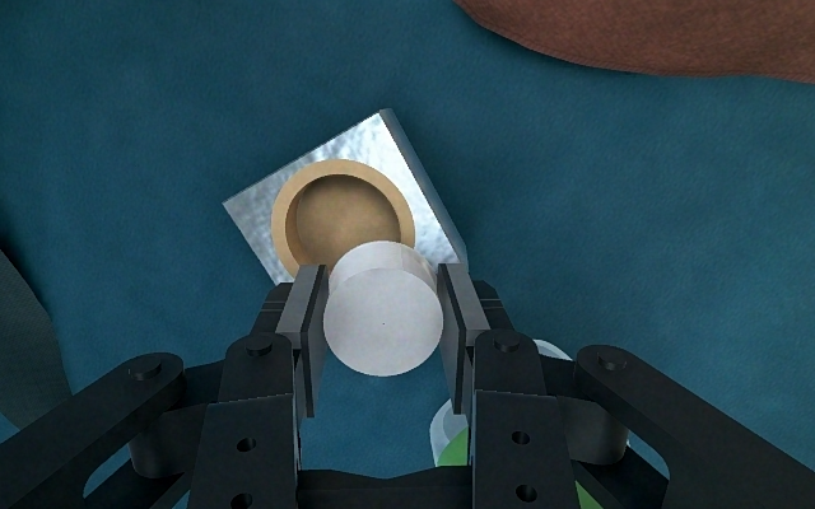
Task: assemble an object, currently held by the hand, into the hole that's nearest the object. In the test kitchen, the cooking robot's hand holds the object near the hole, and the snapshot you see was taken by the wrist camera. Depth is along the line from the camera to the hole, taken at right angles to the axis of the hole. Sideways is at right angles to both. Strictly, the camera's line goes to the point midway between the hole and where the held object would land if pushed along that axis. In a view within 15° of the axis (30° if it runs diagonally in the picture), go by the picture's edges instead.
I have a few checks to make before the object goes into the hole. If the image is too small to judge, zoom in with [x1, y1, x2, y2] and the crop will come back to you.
[280, 100, 610, 430]
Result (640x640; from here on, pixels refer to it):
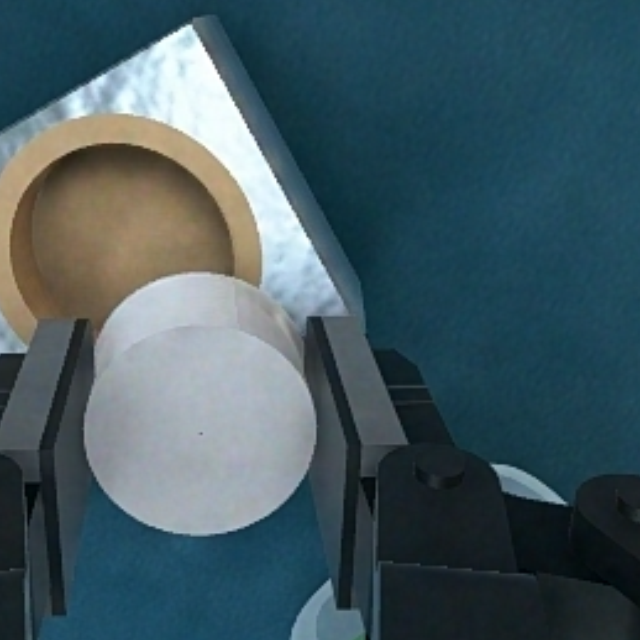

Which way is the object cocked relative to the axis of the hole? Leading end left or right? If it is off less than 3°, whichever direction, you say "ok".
Left

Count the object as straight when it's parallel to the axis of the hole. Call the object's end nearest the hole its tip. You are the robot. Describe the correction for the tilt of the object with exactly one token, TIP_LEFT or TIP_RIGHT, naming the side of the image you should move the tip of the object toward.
TIP_RIGHT

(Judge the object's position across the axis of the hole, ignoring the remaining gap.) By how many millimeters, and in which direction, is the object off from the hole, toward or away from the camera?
10.2 mm away from the camera

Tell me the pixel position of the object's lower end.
(201, 378)

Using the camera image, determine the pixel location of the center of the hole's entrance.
(121, 258)

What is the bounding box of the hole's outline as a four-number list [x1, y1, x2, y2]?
[9, 143, 234, 365]

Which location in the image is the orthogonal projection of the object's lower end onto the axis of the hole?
(117, 263)

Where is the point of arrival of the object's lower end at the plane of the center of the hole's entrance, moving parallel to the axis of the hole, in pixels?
(203, 371)
